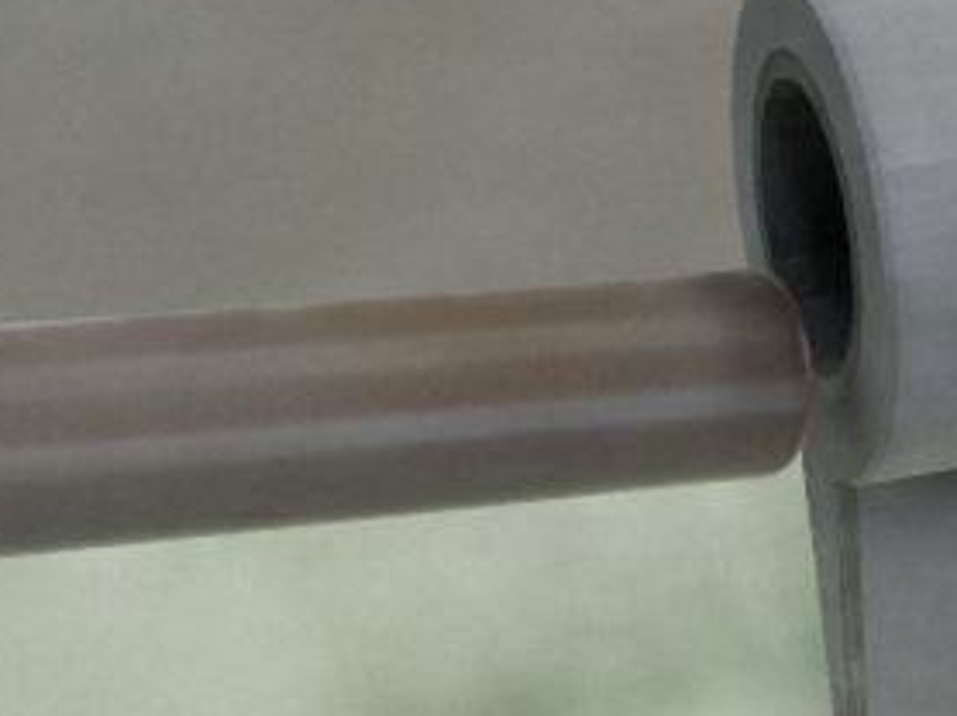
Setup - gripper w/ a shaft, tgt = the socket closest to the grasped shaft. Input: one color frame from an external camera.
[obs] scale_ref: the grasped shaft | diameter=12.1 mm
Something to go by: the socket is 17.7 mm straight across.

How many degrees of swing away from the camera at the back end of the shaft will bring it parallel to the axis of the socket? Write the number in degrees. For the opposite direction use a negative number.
+11

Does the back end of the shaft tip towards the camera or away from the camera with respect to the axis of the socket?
towards

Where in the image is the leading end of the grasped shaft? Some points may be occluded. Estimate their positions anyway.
x=773, y=371

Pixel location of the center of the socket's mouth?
x=804, y=228

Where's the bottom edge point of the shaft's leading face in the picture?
x=783, y=476

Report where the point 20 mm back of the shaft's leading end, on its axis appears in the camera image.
x=448, y=401

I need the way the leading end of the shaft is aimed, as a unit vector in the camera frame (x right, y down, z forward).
[0.88, -0.10, 0.46]

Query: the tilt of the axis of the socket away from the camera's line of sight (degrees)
75

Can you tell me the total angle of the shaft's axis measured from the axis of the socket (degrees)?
12
